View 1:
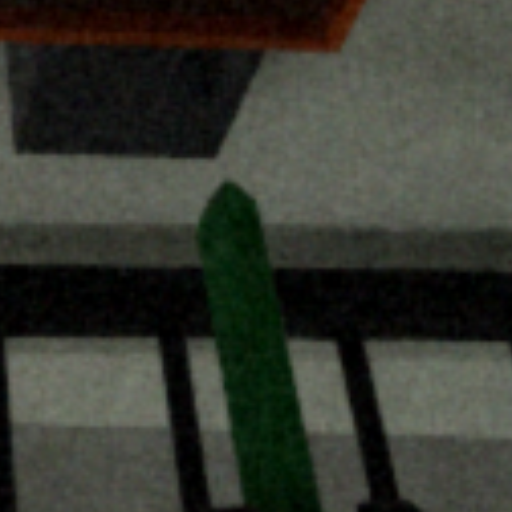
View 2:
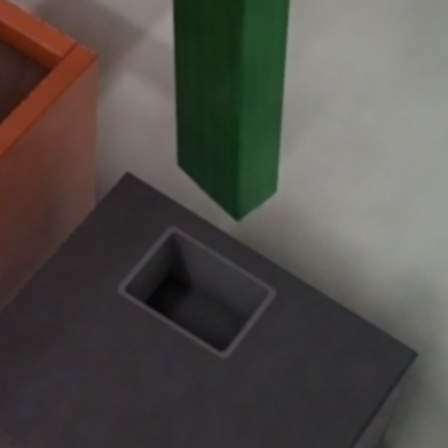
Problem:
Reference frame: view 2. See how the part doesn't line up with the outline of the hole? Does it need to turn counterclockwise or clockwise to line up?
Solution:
counterclockwise

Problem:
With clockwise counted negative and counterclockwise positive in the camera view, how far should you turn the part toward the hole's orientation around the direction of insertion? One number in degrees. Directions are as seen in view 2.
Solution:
+13.2°

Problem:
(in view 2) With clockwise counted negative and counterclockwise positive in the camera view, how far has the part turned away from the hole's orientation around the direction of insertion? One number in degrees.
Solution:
-13.2°

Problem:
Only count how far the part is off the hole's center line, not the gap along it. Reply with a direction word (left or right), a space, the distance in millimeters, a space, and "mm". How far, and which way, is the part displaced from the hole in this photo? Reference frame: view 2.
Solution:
right 2 mm

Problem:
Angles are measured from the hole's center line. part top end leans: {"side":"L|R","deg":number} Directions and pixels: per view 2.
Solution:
{"side":"L","deg":4.2}

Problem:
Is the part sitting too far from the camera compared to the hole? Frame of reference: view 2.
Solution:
No

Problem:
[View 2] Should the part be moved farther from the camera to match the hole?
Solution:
Yes
